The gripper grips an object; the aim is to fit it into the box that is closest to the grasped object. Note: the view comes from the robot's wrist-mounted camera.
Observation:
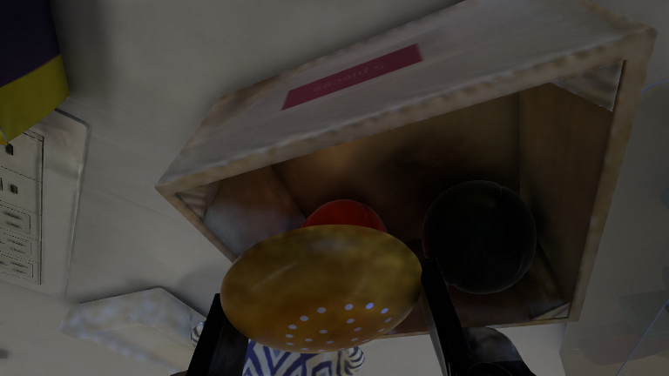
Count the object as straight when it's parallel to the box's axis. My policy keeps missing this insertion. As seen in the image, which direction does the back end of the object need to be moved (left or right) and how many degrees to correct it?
Left, 10 degrees

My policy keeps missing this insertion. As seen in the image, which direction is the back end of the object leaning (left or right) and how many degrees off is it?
Right, 10 degrees

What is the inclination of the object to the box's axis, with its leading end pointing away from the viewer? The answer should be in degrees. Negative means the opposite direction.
-2

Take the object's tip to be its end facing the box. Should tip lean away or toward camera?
away

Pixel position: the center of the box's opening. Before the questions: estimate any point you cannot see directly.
(402, 265)

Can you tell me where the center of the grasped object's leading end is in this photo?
(323, 282)

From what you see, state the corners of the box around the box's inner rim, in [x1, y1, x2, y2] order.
[172, 57, 624, 341]

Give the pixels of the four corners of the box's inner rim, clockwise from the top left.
(172, 192), (624, 57), (570, 318), (321, 341)

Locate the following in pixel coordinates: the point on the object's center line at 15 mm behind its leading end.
(327, 322)

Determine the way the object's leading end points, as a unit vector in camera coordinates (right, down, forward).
[-0.11, -0.68, 0.72]

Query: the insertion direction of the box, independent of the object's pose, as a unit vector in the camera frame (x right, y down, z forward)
[0.07, -0.67, 0.74]

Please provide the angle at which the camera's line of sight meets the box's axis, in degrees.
56

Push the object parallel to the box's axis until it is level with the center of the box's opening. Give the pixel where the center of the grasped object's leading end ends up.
(325, 262)

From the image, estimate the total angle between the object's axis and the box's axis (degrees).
10
